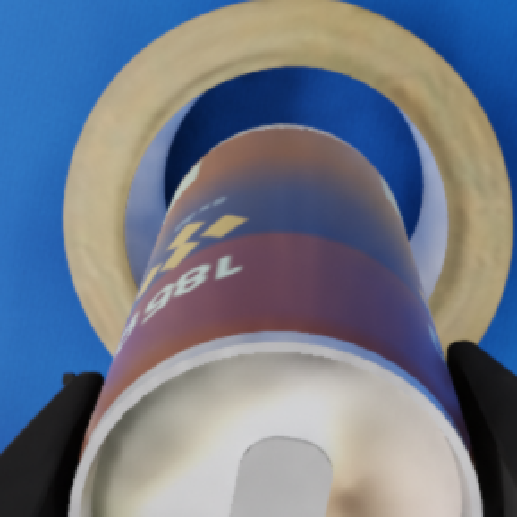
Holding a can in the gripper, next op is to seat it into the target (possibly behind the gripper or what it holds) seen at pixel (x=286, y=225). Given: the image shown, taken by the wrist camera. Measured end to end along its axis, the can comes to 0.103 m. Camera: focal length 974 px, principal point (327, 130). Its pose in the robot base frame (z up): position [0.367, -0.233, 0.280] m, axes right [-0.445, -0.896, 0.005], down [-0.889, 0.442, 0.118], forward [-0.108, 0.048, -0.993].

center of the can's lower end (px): (284, 231)
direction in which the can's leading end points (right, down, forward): [-0.03, -0.26, 0.97]

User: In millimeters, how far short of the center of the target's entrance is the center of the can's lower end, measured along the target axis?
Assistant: Hard to tell from nearly end-on: probably 2 to 27 mm. A look from the side would help.
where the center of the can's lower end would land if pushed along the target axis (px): (286, 221)
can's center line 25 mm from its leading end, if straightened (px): (280, 259)

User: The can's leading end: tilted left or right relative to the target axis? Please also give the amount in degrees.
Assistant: 1.6° left

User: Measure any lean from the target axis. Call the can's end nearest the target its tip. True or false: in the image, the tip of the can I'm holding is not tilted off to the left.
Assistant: False

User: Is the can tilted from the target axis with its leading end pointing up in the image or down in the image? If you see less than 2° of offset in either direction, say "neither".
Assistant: up

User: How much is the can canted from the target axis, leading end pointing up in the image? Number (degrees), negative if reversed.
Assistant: 8.2

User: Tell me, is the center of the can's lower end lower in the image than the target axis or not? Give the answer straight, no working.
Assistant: no

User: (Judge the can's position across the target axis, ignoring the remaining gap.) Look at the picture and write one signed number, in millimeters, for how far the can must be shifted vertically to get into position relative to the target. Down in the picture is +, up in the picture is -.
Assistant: +1.0 mm

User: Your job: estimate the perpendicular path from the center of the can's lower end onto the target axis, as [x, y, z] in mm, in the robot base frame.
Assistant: [-0.9, 0.6, 0.0]

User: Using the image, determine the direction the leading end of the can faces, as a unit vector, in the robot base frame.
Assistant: [0.14, -0.04, -0.99]

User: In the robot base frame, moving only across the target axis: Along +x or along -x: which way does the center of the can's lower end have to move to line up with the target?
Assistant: -x
